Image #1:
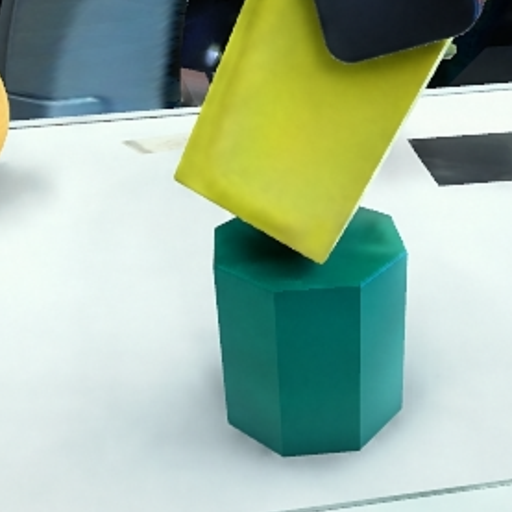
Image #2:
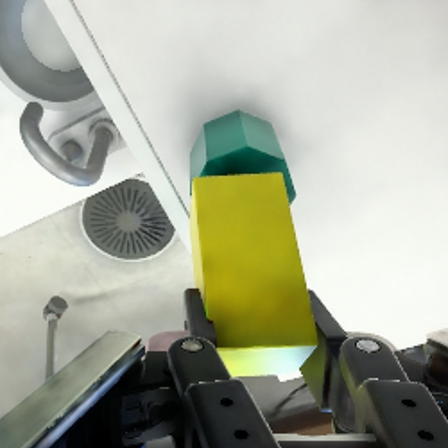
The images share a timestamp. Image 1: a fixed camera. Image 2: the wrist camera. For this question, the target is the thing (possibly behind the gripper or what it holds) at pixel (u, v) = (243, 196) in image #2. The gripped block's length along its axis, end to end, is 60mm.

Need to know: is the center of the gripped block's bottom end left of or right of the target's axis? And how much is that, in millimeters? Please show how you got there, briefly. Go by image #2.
Leading end at x=232, y=199, target at x=243, y=196
Gap along the axis ≈ 11.2 mm
Pushed straight on, it lands at x=230, y=185
Its miss has a component of 11.0 px left
Scale that way ≈ 2.71 px/mm
Offset = 11.0 / 2.71 = 4.1 mm
Final answer: left, 4.1 mm
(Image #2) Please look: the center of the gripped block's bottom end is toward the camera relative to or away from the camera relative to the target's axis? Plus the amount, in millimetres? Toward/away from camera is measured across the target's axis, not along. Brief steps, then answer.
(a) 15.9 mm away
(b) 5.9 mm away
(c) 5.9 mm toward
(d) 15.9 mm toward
Image #2: leading end at x=232, y=199, target at x=243, y=196
Image #1: leading end at x=273, y=194, target at x=307, y=237
Let g be the gap along the axis, d the offset away from image #2's camera, and s the offset to the right in image #2
s ≈ -4.0 mm
In image #2 it looks 0.3 mm out along the axis: 0.49 g + 0.87 d + 0.02 s = 0.3
In image #1 it looks 8.2 mm out along the axis: 0.88 g - 0.04 d + 0.47 s = 8.2
Solving: g = 11.2 mm, d = -5.9 mm
Final answer: c
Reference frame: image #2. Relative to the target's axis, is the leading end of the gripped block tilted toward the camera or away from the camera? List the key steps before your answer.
If it were straight, the gripped block would be seen about 30° from end-on
It's seen about 56° from end-on
Its tail end leans 56 - 30 = 26° away from the camera, so its leading end points toward the camera
Final answer: toward
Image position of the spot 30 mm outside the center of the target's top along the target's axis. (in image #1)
x=302, y=90
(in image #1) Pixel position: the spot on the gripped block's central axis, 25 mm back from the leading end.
x=330, y=77
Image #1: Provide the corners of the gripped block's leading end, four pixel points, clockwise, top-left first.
x=170, y=180, x=234, y=135, x=359, y=206, x=321, y=267
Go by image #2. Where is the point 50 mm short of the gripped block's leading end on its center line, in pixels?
x=252, y=332
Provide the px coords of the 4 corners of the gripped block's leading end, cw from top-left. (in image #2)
x=192, y=176, x=282, y=171, x=266, y=220, x=188, y=224
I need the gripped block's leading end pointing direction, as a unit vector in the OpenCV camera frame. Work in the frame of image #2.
[-0.03, -0.88, 0.48]
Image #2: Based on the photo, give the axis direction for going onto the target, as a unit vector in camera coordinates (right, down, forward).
[0.08, -0.58, 0.81]
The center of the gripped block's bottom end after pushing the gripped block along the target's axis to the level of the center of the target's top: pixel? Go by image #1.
x=275, y=246
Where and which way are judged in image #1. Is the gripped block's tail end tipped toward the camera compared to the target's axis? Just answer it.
yes
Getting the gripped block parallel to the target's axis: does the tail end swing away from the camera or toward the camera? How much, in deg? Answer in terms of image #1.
away, 4°
